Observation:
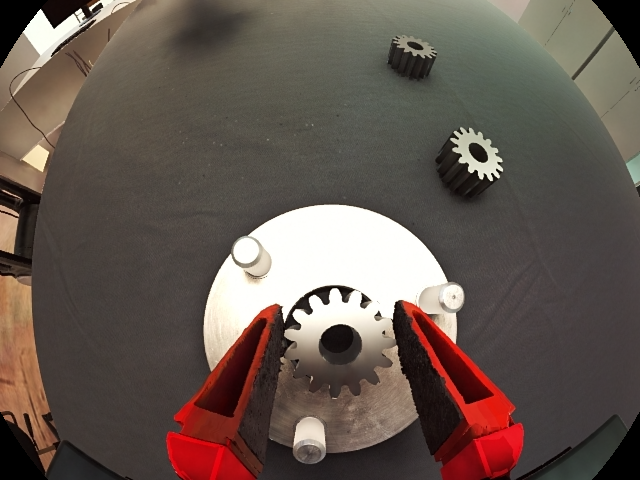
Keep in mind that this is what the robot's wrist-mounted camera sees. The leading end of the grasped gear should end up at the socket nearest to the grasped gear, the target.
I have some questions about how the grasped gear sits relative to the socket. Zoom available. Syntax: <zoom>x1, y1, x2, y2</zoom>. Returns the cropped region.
<zoom>250, 250, 430, 430</zoom>
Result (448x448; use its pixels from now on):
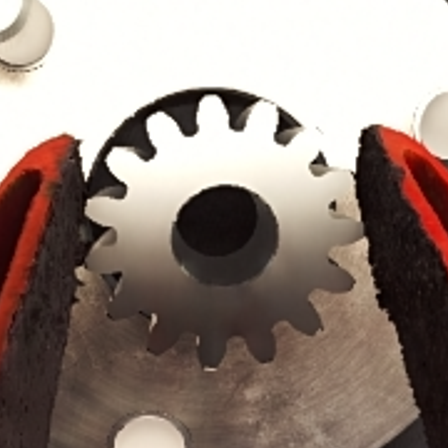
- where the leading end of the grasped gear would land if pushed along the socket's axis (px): [212, 212]
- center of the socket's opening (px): [211, 211]
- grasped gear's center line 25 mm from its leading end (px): [225, 236]

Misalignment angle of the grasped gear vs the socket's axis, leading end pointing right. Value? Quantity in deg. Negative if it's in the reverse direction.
2
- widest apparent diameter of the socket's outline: 251 px
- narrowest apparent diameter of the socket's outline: 240 px
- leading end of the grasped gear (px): [216, 216]
